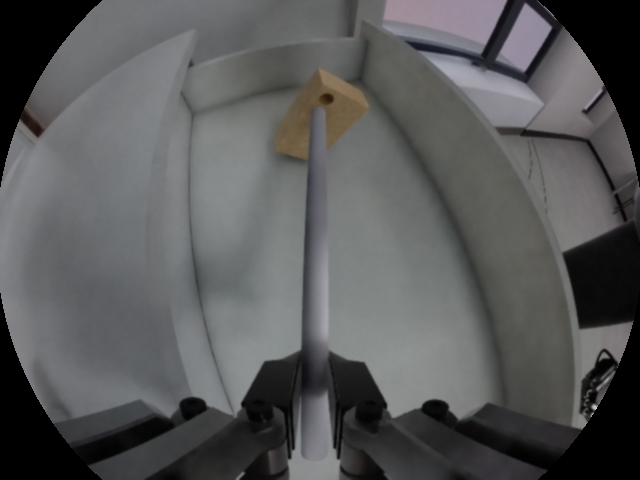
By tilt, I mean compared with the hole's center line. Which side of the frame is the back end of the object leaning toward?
Left

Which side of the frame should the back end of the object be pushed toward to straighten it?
Right

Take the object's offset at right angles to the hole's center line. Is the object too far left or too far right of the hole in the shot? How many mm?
Left, 8.7 mm

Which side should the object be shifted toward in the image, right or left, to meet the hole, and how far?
Right, 8.7 mm

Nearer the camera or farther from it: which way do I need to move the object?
Nearer the camera.

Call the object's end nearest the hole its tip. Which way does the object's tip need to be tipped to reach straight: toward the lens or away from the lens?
Toward the lens, by 9°.

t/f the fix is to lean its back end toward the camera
false

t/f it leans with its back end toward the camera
true
